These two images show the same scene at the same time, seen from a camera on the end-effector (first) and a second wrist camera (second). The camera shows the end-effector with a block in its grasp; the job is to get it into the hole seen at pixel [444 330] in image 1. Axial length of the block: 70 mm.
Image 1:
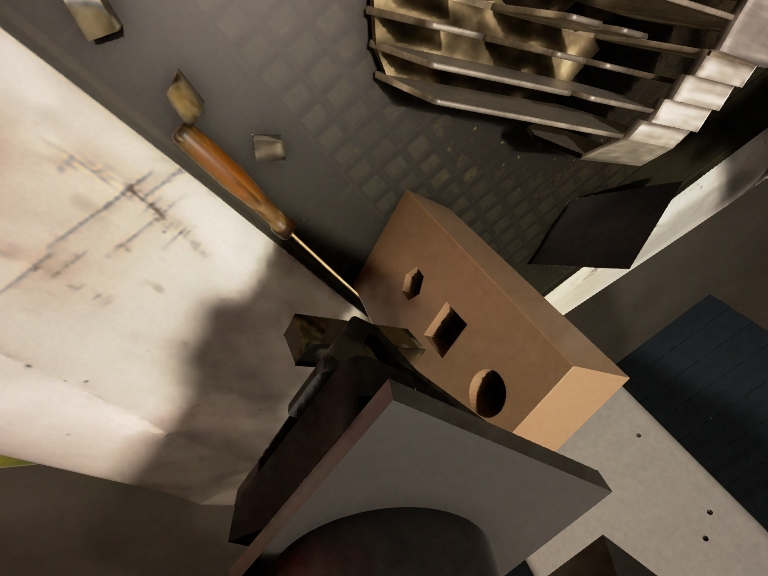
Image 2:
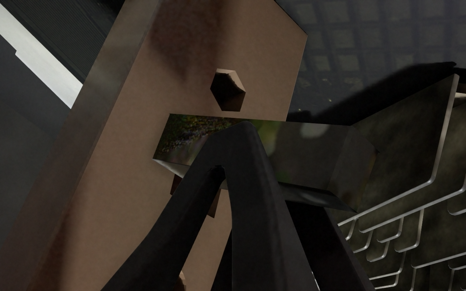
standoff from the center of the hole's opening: 11 mm
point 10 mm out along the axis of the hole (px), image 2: (215, 178)
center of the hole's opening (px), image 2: (198, 180)
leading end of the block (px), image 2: (179, 149)
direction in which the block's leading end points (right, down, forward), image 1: [0.70, 0.18, 0.69]
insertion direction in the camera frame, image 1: [0.82, 0.23, 0.53]
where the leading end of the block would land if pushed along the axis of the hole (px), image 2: (161, 153)

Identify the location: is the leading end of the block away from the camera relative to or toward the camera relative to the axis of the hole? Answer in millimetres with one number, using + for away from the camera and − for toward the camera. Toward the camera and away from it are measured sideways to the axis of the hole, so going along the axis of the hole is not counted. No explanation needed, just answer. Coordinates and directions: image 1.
12
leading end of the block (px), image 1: (407, 352)

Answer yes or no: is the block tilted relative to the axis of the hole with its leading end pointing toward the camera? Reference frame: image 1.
no

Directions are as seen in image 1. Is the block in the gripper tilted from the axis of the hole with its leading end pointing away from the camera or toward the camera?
away
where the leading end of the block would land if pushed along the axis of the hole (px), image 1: (423, 355)

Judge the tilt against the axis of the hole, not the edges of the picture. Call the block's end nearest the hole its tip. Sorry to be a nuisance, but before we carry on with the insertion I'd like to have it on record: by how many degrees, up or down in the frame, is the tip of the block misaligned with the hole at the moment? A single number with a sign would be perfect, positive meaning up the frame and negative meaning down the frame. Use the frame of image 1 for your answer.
+2°

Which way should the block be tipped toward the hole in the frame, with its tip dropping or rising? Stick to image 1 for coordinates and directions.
dropping
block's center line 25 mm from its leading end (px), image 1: (373, 348)
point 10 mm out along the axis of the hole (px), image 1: (429, 326)
